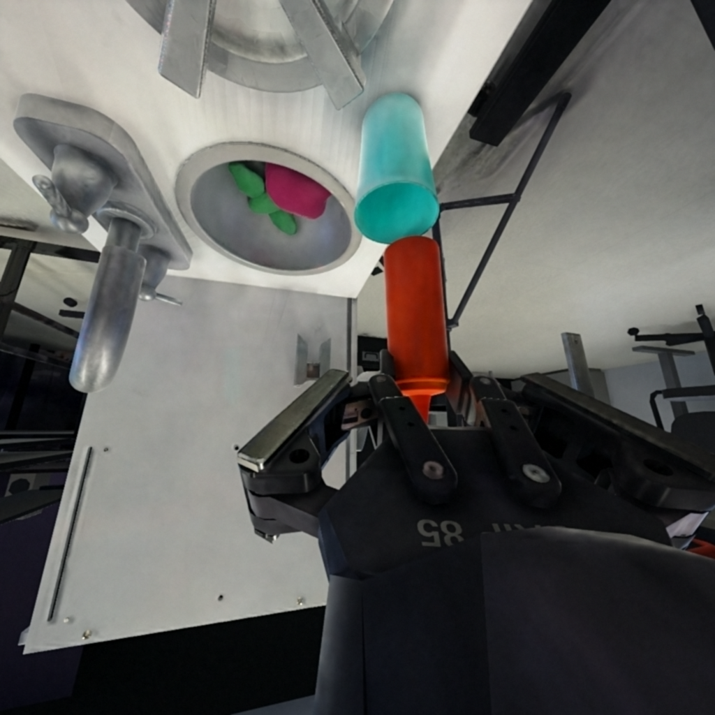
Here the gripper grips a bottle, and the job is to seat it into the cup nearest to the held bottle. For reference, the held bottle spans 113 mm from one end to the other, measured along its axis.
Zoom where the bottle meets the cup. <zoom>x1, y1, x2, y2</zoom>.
<zoom>210, 160, 570, 520</zoom>
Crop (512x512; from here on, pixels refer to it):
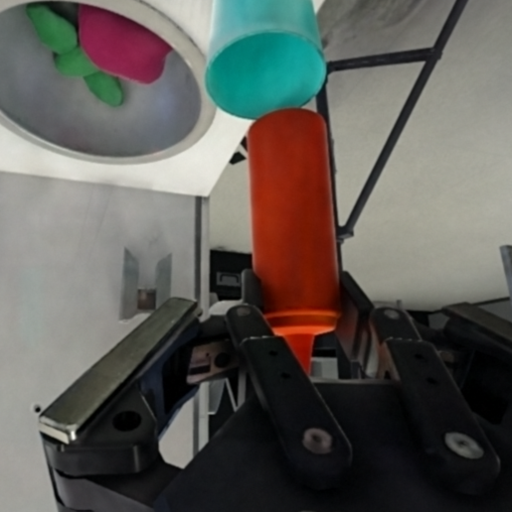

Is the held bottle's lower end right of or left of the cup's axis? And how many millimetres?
8 mm right

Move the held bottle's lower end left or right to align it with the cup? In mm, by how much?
8 mm left

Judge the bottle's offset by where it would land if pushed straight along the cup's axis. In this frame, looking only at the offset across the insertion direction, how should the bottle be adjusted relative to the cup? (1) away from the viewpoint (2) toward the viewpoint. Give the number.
2
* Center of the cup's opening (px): (264, 82)
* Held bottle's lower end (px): (285, 131)
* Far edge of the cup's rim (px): (266, 118)
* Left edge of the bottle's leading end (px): (246, 136)
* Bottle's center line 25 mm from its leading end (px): (288, 180)
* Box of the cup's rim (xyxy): [207, 33, 322, 118]
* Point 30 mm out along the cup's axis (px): (266, 147)
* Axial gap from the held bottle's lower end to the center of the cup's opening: 6 mm
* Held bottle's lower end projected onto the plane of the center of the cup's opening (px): (285, 119)
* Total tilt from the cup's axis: 1°
